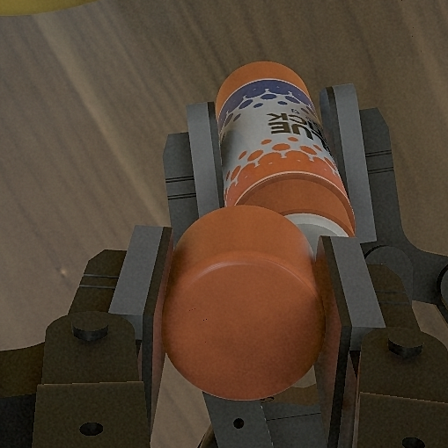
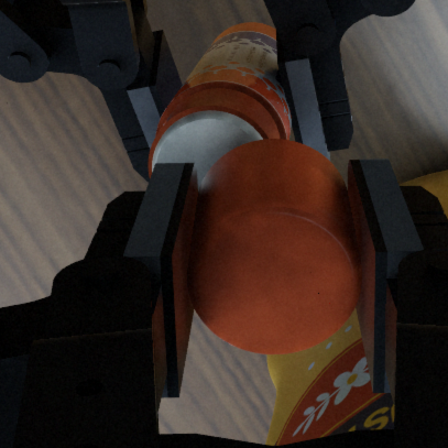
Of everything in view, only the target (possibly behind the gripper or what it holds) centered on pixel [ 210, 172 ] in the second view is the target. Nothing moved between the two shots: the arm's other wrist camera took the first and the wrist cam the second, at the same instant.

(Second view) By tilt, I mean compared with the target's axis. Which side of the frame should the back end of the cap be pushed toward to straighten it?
Left

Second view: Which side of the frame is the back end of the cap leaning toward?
Right

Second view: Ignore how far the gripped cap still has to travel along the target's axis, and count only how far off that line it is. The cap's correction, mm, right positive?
-13.0 mm

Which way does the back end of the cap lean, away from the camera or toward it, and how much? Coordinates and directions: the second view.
Away from the camera, 6 degrees.
